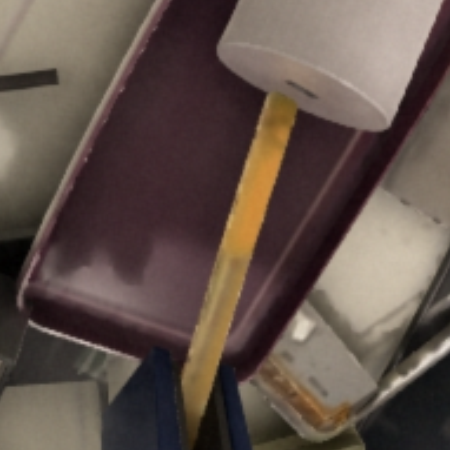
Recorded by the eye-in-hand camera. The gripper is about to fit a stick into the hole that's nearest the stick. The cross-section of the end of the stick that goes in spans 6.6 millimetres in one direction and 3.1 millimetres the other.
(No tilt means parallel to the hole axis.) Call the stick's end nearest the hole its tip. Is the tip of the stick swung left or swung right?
It's swung left.
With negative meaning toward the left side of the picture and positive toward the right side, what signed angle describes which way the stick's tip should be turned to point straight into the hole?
+7°
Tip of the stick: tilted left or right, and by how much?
Left by 7°
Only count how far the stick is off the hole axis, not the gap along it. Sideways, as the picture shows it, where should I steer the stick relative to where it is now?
Further right
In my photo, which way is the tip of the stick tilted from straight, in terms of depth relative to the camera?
Away from the camera
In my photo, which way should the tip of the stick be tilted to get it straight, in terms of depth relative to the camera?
Toward the camera
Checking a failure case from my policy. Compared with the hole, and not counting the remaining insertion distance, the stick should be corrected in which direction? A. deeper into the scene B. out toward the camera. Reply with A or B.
B
